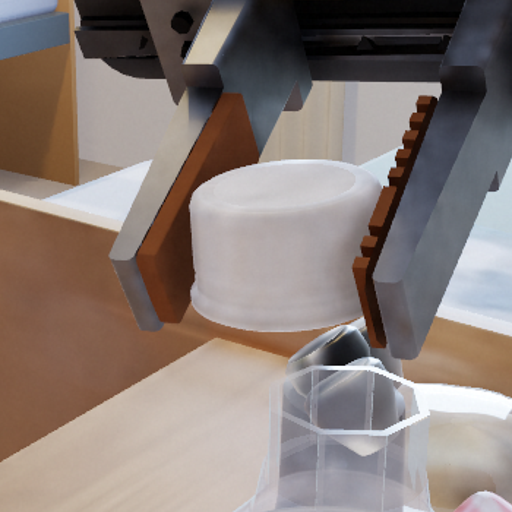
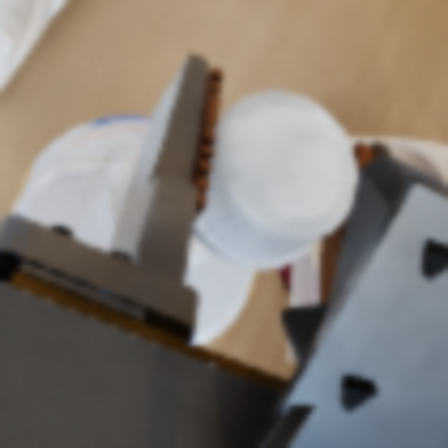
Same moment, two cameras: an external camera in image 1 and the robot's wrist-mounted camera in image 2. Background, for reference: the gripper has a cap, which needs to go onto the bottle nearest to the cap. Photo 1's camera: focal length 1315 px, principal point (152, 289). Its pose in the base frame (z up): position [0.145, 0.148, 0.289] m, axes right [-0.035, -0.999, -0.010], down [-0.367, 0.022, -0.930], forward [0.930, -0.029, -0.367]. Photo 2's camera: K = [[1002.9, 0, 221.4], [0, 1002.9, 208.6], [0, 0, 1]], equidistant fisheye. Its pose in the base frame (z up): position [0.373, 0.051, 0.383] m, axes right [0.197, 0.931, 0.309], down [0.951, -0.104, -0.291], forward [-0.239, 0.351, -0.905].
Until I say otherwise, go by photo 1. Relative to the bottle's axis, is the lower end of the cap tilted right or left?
right
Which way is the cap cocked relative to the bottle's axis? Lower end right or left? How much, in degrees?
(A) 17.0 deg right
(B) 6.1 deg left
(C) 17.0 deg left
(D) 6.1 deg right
D
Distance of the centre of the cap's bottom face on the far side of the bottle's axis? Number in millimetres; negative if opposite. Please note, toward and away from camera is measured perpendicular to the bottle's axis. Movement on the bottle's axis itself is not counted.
+5.3
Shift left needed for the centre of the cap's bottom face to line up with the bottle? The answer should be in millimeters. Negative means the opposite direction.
-8.8
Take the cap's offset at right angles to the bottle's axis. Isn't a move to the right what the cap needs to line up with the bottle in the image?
Yes
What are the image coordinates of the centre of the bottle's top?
(348, 398)
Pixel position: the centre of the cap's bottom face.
(293, 293)
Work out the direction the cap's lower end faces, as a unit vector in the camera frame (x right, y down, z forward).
[0.12, 0.93, 0.36]
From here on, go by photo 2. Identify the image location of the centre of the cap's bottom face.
(249, 191)
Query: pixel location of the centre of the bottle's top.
(182, 185)
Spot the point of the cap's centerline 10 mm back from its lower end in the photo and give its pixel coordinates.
(273, 174)
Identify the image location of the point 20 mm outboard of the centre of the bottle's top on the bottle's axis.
(213, 151)
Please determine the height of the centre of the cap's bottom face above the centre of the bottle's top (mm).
14.3
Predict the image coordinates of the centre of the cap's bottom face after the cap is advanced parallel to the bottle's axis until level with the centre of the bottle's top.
(225, 213)
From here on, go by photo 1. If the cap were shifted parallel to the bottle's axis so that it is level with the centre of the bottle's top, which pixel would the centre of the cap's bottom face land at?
(290, 380)
